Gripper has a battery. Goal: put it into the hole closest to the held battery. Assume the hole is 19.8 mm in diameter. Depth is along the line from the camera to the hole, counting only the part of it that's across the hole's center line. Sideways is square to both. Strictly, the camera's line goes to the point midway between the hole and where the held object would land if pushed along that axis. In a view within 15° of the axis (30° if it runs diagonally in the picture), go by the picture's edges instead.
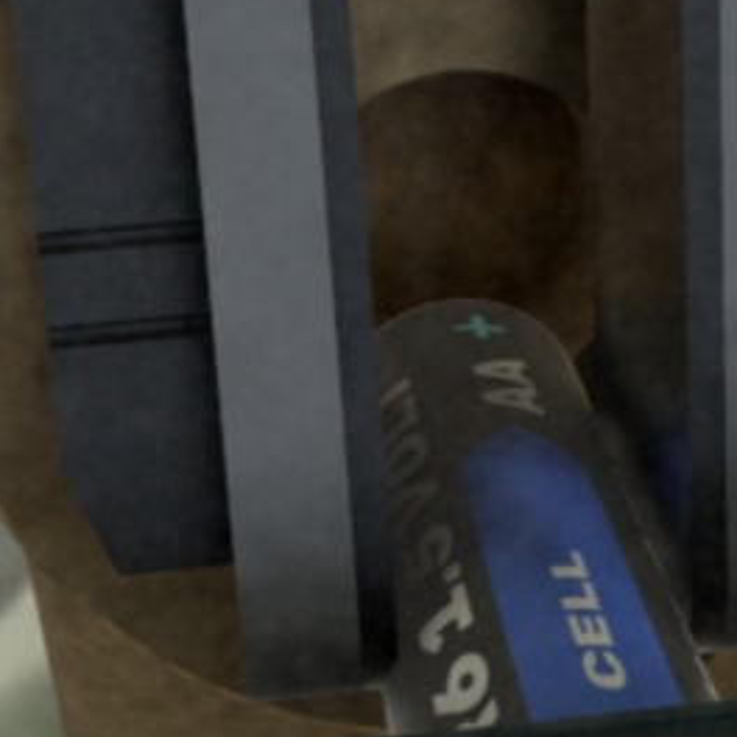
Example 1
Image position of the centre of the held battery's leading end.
(454, 402)
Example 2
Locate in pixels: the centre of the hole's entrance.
(464, 239)
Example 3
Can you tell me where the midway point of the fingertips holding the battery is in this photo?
(504, 464)
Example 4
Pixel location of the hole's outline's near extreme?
(399, 82)
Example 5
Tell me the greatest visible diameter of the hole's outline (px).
343
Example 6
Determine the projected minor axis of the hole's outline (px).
327
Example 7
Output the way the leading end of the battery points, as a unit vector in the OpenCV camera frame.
[-0.14, -0.37, 0.92]
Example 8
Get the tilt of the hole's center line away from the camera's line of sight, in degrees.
15.6
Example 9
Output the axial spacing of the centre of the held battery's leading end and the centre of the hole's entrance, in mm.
5.5
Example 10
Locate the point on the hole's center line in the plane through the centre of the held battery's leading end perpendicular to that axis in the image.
(476, 263)
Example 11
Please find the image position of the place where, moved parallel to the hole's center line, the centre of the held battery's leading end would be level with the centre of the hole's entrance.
(444, 373)
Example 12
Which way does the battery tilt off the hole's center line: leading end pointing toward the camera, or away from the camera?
Toward
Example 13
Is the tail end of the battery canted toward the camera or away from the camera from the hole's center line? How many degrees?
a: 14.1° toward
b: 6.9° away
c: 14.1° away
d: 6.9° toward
b
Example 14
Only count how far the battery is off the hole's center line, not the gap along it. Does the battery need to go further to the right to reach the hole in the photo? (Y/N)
Y
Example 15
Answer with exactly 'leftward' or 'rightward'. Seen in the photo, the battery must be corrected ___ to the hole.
rightward
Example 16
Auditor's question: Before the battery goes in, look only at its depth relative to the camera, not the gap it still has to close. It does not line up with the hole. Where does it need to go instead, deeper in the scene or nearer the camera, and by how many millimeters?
Nearer the camera, 7.1 mm
